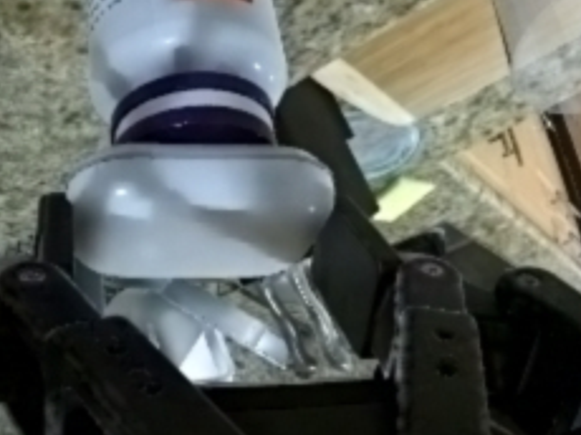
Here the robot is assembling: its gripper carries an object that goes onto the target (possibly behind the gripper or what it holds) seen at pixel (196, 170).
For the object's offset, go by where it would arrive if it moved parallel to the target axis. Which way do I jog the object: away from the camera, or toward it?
toward
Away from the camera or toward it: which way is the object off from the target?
away
